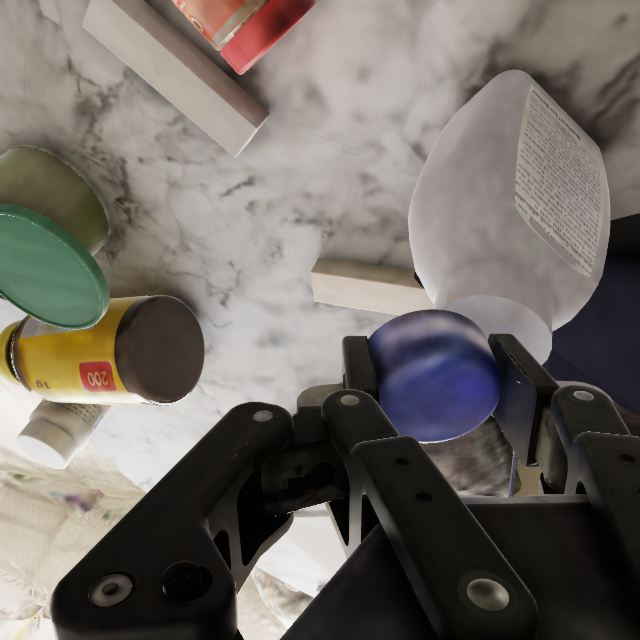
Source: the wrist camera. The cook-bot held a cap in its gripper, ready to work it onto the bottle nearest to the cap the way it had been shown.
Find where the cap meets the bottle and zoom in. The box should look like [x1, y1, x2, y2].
[250, 150, 620, 520]
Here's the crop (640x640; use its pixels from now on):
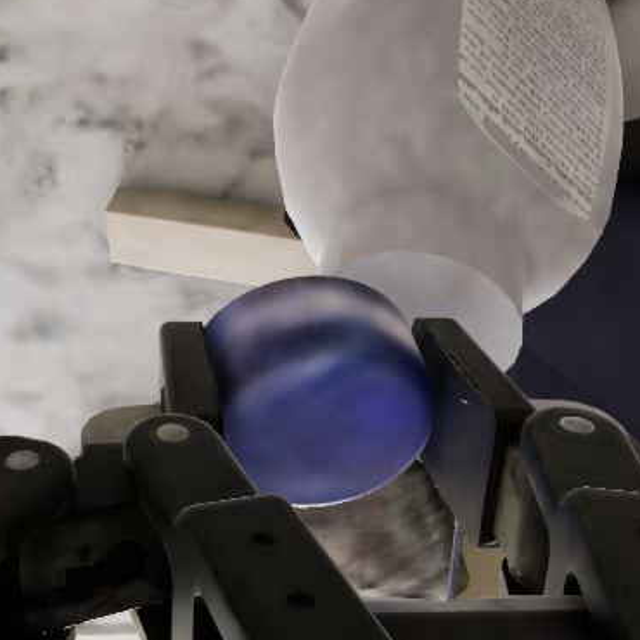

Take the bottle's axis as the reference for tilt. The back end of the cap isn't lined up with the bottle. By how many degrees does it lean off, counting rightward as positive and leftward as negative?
+19°

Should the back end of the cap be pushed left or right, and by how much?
Left, 19°

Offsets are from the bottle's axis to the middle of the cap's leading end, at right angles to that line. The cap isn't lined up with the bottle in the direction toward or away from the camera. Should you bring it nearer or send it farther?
Nearer

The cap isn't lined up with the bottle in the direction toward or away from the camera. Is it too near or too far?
Too far

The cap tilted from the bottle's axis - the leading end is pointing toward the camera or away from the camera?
away

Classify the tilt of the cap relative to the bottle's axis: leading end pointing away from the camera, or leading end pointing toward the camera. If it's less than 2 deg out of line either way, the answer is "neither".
away
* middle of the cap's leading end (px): (299, 364)
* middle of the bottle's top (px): (409, 330)
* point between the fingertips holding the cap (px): (299, 368)
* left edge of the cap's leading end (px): (186, 363)
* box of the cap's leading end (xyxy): [188, 274, 411, 441]
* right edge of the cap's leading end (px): (411, 365)
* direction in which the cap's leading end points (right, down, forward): [-0.01, -0.62, 0.79]
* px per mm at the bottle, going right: 6.0
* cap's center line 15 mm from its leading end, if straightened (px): (281, 430)
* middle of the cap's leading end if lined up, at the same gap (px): (401, 377)
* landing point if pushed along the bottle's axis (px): (311, 319)
